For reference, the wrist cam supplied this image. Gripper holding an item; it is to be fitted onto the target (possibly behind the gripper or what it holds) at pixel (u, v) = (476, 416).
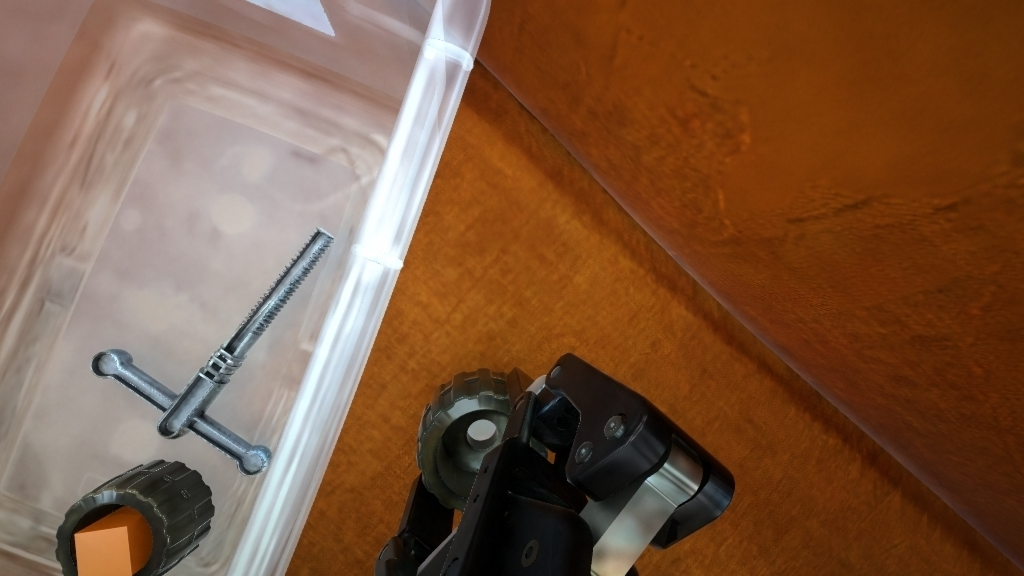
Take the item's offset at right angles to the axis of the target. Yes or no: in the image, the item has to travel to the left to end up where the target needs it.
Yes
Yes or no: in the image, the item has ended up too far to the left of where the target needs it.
No
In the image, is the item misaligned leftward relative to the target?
No
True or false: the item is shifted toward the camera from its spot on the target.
False
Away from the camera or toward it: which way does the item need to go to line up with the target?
toward
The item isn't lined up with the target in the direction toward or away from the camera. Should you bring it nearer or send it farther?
Nearer
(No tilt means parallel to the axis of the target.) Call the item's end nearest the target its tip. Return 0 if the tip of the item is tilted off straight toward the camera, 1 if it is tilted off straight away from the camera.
0
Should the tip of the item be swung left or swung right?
It should be swung right.
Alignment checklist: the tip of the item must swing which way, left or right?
right
